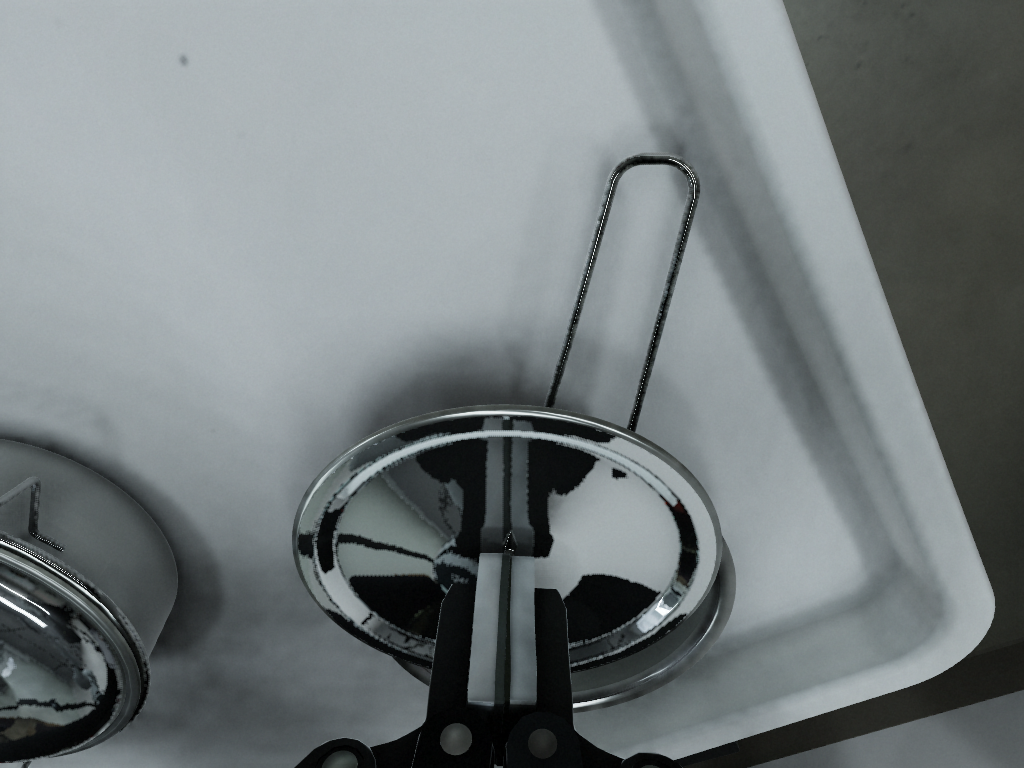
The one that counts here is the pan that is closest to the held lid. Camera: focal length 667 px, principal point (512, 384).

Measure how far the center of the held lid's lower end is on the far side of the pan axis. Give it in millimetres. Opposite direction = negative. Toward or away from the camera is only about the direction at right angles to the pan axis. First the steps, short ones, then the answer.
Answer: Leading end at (507, 559), pan at (550, 608)
Gap along the axis ≈ 7.3 mm
Pushed straight on, it lands at (507, 537)
Its miss has a component of 71.6 px to the near side
Scale that way ≈ 2.71 px/mm
Offset = 71.6 / 2.71 = 26.4 mm
Answer: -26.4

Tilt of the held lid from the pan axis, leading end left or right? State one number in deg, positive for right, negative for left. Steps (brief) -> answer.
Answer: Leading end at (507, 559)
10 mm back along its center line: (506, 596)
If it were straight, that would be at (507, 593)
The difference has a component of 0.8 px left
At about 4.42 px/mm, that's 0.8 / 4.42 = 0.2 mm
Its tail end leans asin(0.2 / 10) = 1° that way, so its leading end points right
Answer: 1

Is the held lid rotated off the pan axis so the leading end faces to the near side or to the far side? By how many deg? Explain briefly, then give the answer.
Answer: If it were straight, the held lid would be seen about 47° from end-on
It's seen about 53° from end-on
Its tail end leans 53 - 47 = 6° to the far side, so its leading end points to the near side
Answer: near side, 6°
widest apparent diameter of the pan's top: 371 px
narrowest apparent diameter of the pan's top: 250 px
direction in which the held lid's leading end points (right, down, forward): [0.01, -0.62, 0.79]
